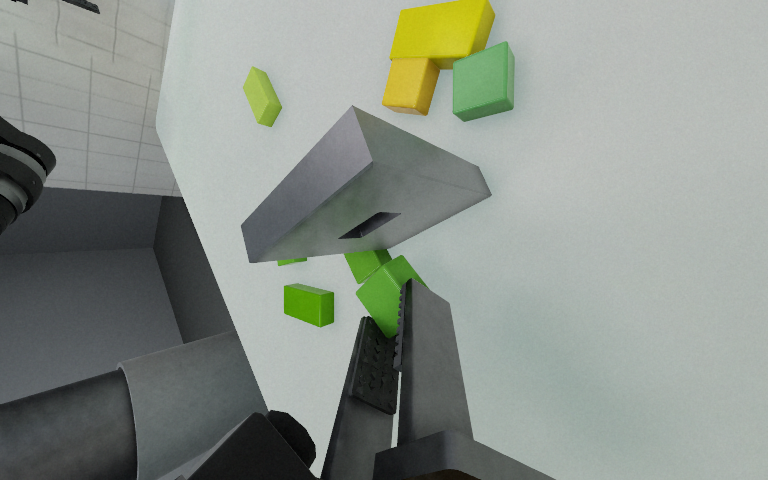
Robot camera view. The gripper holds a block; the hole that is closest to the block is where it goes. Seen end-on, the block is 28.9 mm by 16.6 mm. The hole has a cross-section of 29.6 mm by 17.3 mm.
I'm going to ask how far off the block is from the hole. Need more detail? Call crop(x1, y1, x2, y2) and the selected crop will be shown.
crop(290, 160, 450, 320)
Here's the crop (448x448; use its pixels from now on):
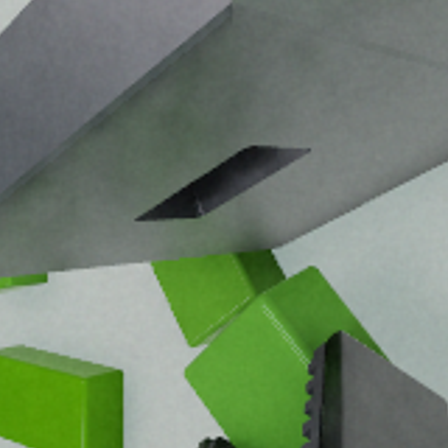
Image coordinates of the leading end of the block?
[245, 318]
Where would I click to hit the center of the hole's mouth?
[221, 186]
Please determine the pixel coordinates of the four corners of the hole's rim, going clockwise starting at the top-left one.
[131, 221], [248, 145], [314, 149], [200, 218]
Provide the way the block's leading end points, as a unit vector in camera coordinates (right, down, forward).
[-0.60, -0.77, 0.20]
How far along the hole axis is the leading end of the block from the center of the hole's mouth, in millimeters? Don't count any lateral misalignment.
22 mm
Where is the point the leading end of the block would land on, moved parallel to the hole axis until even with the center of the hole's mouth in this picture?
[208, 208]
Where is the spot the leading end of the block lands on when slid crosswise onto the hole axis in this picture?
[262, 304]
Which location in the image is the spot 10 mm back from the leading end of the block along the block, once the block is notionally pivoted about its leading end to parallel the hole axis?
[263, 371]
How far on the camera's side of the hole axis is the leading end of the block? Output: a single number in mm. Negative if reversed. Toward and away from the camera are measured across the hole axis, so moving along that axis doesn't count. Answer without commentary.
-11
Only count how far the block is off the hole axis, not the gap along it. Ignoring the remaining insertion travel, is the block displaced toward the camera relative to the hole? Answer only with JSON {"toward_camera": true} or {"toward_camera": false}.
{"toward_camera": false}
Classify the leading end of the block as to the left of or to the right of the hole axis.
Left
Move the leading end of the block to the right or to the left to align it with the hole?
Right
